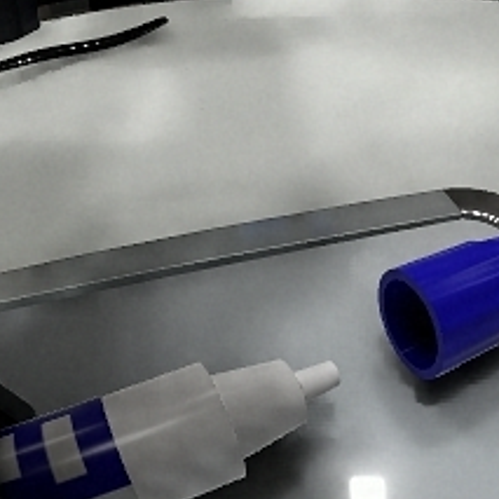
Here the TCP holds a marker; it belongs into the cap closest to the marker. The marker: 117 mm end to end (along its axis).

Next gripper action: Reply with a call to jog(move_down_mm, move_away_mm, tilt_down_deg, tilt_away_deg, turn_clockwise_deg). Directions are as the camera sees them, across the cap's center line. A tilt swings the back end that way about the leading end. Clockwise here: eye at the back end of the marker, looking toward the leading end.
jog(-2.4, -2.0, -1, 4, 0)

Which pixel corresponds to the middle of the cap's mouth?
(409, 325)

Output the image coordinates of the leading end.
(333, 373)

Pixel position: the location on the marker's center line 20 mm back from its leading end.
(209, 423)

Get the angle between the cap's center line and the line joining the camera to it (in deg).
64

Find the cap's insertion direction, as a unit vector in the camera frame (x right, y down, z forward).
[0.91, -0.31, 0.27]

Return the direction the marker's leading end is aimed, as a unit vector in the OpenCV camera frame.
[0.89, -0.30, 0.34]

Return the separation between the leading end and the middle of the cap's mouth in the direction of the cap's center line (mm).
13.7

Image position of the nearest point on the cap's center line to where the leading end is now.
(331, 357)

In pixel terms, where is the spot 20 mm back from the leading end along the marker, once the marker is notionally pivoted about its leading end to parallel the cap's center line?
(208, 422)

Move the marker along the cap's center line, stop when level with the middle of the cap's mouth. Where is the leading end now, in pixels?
(409, 341)
